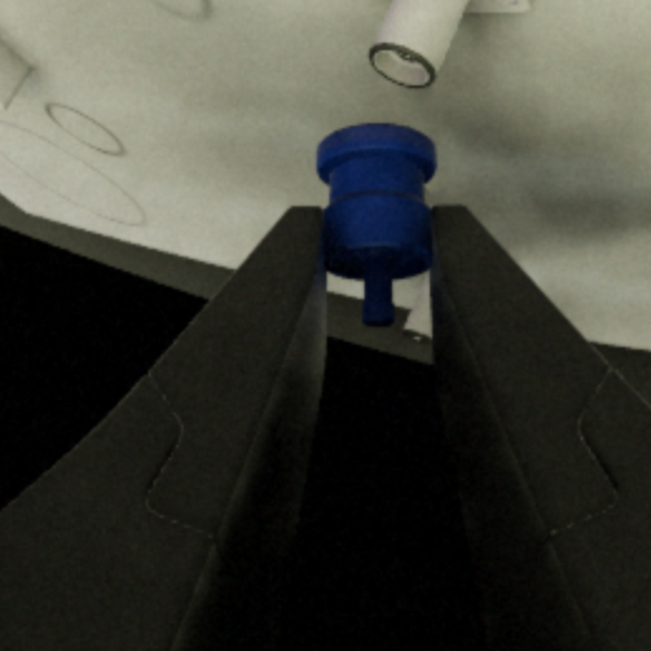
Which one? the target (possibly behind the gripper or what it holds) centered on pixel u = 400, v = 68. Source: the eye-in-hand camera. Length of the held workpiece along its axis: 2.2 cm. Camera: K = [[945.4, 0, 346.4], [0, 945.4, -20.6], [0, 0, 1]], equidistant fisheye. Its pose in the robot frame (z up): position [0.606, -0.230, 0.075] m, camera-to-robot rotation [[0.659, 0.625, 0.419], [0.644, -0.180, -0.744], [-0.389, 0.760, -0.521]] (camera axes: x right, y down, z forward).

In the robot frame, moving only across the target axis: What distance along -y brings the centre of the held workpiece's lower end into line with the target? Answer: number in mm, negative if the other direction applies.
-6.2
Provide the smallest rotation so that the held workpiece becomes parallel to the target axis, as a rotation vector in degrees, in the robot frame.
[17, -15, 0]
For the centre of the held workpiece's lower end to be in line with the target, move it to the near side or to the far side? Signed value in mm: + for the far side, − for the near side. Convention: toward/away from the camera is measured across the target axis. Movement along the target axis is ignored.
-8.5
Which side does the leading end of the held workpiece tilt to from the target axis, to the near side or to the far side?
Far side
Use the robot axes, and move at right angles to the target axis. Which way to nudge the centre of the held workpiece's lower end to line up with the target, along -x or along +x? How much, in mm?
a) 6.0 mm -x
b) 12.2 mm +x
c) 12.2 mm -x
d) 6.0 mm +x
a
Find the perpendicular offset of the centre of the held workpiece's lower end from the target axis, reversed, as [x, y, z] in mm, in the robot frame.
[-6.0, 6.2, 0.0]
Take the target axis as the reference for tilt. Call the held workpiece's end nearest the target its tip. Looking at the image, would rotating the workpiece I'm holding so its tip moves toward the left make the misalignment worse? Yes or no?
Yes
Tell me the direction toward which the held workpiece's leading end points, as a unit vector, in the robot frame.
[-0.26, -0.29, -0.92]
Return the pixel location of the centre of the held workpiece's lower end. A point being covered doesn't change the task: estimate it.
(376, 148)
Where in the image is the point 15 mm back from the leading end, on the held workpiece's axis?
(377, 266)
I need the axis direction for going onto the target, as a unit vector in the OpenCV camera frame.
[0.39, -0.76, 0.52]
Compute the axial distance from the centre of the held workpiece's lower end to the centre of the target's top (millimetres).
6.8 mm
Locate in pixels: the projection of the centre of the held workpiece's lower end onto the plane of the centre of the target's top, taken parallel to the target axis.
(397, 102)
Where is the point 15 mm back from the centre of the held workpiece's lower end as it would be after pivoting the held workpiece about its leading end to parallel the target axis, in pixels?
(326, 258)
